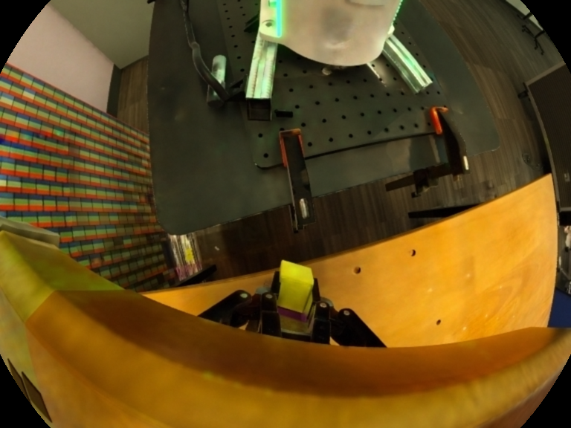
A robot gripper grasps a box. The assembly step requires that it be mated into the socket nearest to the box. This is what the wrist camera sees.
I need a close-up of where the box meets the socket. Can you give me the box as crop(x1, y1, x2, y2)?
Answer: crop(230, 240, 330, 340)
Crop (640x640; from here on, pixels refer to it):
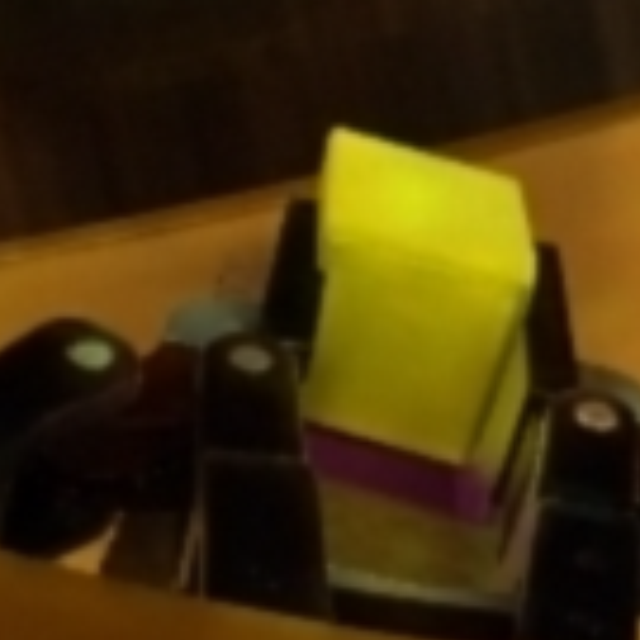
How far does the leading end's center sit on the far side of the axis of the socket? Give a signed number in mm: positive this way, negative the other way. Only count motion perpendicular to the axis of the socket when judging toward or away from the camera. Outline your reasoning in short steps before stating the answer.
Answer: Leading end at (377, 382), socket at (388, 427)
Gap along the axis ≈ 5.3 mm
Pushed straight in, it lands at (370, 406)
Its miss has a component of 15.4 px to the far side
Scale that way ≈ 4.27 px/mm
Offset = 15.4 / 4.27 = 3.6 mm
Final answer: 3.6
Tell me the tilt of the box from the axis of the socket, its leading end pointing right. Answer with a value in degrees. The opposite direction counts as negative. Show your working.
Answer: Leading end at (377, 382)
30 mm back along its center line: (420, 228)
If it were straight, that would be at (420, 227)
The difference has a component of 0.6 px right
At about 7.09 px/mm, that's 0.6 / 7.09 = 0.1 mm
Its back end leans asin(0.1 / 30) = 0° that way
Final answer: 0
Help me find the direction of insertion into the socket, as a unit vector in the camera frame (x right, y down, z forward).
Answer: [-0.19, 0.93, 0.32]
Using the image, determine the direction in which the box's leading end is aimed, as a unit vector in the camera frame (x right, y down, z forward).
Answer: [-0.20, 0.92, 0.33]
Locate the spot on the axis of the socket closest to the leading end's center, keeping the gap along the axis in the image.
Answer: (395, 403)
